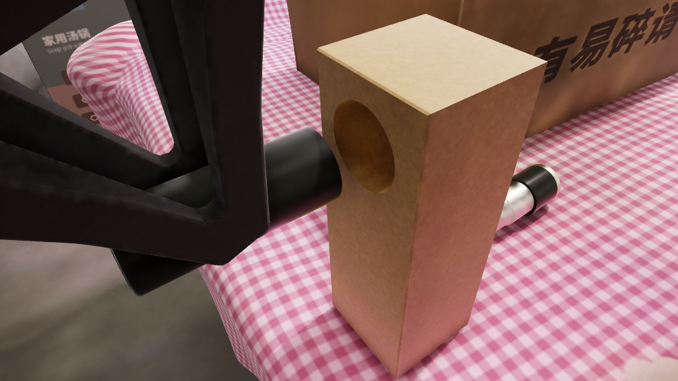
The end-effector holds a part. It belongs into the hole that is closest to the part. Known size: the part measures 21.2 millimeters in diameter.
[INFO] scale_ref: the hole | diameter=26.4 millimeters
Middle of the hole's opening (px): x=361, y=147
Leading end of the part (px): x=319, y=164
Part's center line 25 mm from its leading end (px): x=234, y=201
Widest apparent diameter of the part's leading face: 79 px
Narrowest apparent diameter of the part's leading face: 33 px
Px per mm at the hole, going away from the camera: 1.9
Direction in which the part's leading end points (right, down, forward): [0.81, -0.39, 0.43]
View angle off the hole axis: 59.9°
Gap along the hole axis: 10.2 mm
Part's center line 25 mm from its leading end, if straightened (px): x=234, y=202
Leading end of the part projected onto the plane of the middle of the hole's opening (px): x=349, y=150

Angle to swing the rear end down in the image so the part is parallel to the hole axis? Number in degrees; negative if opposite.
+0.2

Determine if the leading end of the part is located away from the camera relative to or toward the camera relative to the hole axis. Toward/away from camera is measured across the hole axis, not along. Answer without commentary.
Away

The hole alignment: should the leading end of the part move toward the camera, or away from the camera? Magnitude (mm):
Toward, 7.0 mm
